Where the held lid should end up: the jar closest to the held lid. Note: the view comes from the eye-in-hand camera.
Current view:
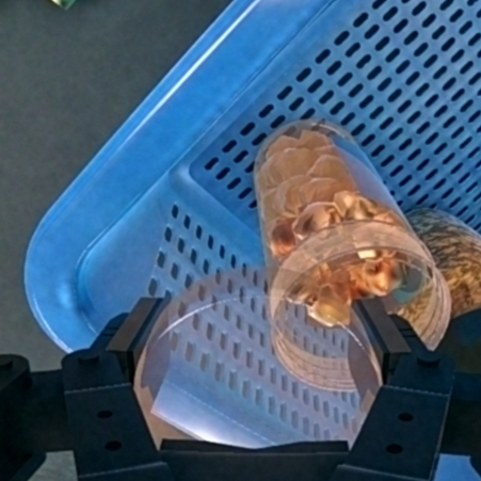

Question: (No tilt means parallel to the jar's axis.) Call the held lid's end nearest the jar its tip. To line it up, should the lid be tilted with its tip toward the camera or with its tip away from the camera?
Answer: Tilt it 15° with its tip toward the camera.
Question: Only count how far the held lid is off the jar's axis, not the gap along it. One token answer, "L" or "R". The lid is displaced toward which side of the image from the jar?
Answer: L
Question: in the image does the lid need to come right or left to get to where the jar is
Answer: right
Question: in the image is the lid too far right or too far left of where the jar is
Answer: too far left
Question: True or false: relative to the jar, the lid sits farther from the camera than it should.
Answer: False
